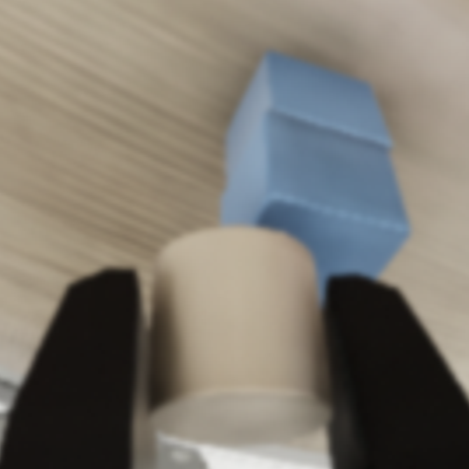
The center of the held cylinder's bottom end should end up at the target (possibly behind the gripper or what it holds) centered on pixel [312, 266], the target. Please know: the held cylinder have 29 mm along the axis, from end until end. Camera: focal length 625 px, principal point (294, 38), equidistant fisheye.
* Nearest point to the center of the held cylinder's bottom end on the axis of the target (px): (314, 284)
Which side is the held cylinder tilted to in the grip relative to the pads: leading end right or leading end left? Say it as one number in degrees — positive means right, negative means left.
0
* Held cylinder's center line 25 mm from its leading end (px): (240, 399)
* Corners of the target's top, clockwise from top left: (269, 197), (415, 233), (347, 319), (214, 293)
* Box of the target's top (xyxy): [214, 197, 415, 319]
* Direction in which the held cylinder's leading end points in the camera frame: [-0.09, -0.60, 0.79]
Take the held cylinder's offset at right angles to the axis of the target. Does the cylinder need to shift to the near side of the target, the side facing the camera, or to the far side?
far
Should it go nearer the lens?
No
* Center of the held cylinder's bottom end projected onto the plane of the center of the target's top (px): (234, 250)
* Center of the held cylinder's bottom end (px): (234, 269)
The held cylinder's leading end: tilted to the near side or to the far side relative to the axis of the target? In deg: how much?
Near side, 8°
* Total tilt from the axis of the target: 8°
